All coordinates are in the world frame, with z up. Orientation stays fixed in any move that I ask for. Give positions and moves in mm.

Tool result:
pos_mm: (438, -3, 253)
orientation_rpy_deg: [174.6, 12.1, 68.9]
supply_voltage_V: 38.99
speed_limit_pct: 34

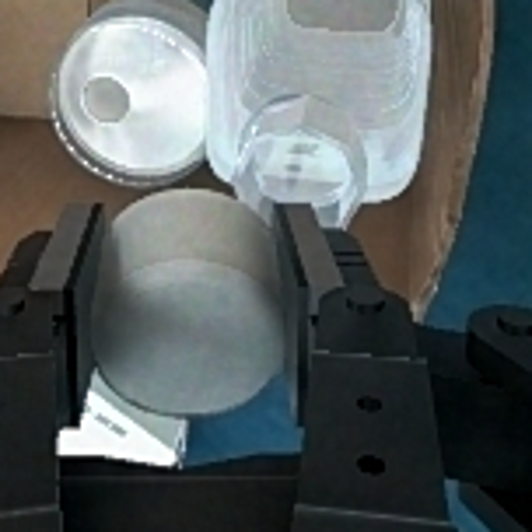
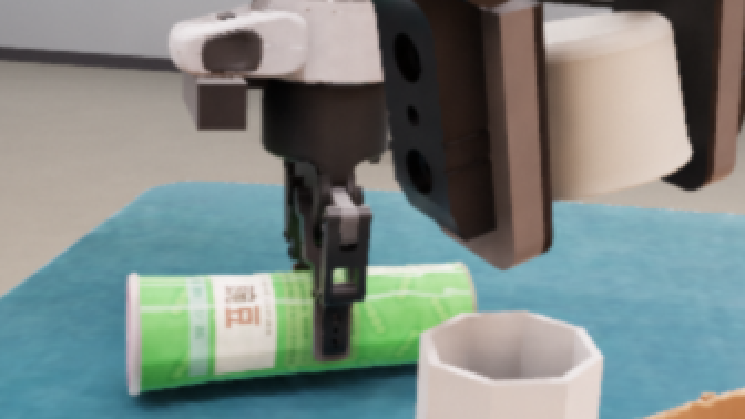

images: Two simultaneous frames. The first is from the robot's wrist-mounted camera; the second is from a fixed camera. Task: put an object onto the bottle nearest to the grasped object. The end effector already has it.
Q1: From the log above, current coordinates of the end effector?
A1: (438, -3, 253)
